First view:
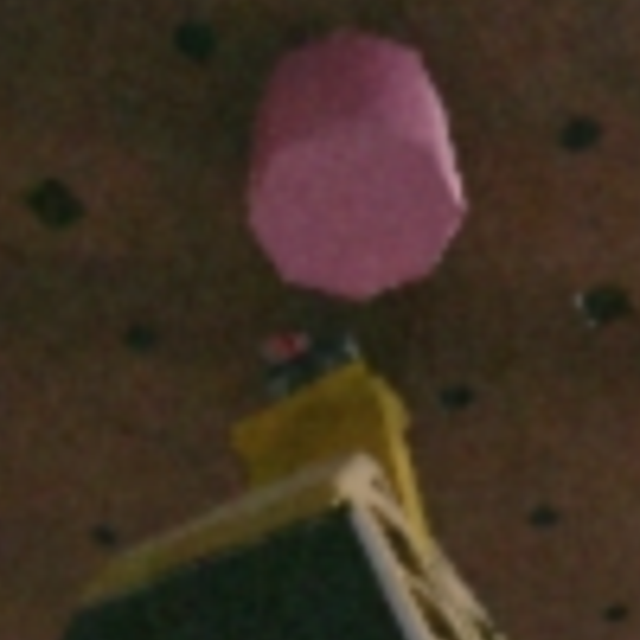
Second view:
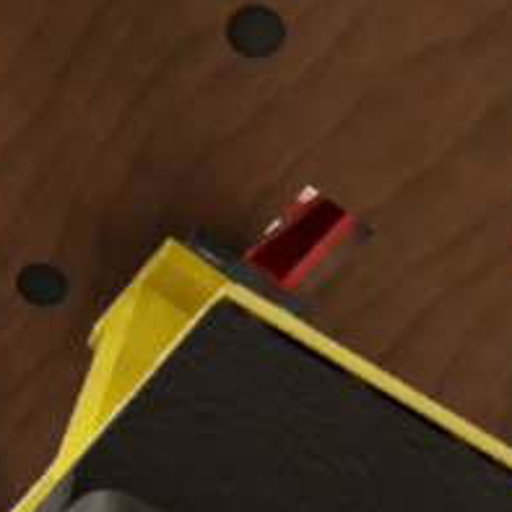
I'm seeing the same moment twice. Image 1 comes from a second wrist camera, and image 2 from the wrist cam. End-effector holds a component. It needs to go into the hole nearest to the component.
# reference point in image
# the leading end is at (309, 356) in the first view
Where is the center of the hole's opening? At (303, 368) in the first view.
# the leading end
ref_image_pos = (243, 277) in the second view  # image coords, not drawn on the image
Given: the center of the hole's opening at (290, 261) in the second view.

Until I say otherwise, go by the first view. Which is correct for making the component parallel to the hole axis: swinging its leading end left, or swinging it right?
right
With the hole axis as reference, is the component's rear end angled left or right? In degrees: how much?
right, 7°
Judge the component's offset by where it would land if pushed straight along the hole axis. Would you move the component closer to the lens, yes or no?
No
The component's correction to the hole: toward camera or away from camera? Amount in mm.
Away from camera, 5.1 mm.
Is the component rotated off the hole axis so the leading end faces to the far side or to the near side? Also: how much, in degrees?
far side, 3°
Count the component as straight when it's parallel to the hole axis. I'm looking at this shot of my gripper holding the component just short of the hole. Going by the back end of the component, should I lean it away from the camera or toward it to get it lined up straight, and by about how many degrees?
Away from the camera, 3°
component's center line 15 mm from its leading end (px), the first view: (319, 418)
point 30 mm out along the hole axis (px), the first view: (296, 507)
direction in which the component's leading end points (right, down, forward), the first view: [-0.14, -0.58, 0.80]
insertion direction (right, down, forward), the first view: [-0.01, -0.61, 0.79]
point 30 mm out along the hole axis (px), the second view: (282, 439)
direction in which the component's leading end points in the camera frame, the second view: [0.16, -0.57, 0.80]
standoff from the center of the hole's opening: 2.2 mm
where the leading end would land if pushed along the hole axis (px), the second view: (244, 266)
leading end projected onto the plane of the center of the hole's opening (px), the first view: (310, 347)
